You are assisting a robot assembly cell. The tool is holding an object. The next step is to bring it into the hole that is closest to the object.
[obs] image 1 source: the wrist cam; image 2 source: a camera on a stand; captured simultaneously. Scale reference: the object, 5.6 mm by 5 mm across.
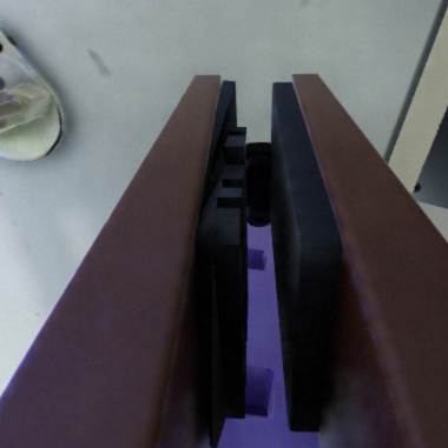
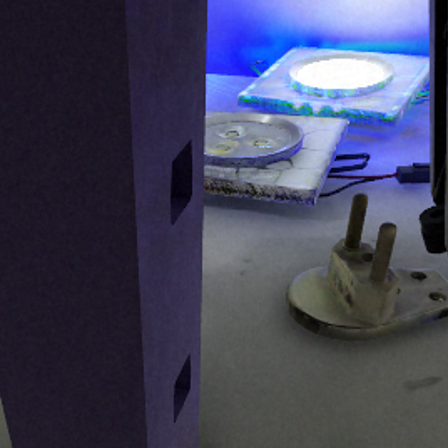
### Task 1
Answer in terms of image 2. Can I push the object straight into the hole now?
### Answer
No. Tilt the object's tail end 25° toward the bottom of the picture and 5° further from the camera, pivoting on its leading end. Twist it 4° clockwise, as seen from its tail end. Shift the object 0.38 cm toward the top of the picture and 0.45 cm nearer to the camera. Then push it straight in.

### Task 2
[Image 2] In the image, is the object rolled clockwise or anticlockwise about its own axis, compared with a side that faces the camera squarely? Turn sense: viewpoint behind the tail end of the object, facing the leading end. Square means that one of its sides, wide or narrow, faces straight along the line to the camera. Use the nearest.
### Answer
Anticlockwise
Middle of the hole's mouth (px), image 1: (247, 388)
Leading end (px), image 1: (258, 217)
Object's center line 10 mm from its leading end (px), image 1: (259, 181)
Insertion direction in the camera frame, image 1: [-0.12, 0.96, 0.25]
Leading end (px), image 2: (421, 233)
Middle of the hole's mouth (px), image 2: (182, 182)
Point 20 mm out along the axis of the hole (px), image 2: (314, 195)
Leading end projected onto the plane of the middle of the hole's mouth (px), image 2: (186, 206)
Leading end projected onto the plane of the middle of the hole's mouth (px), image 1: (236, 363)

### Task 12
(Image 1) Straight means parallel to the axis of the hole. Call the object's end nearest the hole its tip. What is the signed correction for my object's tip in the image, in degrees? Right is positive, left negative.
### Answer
-4°

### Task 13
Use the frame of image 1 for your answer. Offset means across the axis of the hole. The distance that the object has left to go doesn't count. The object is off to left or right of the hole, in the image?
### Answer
Left
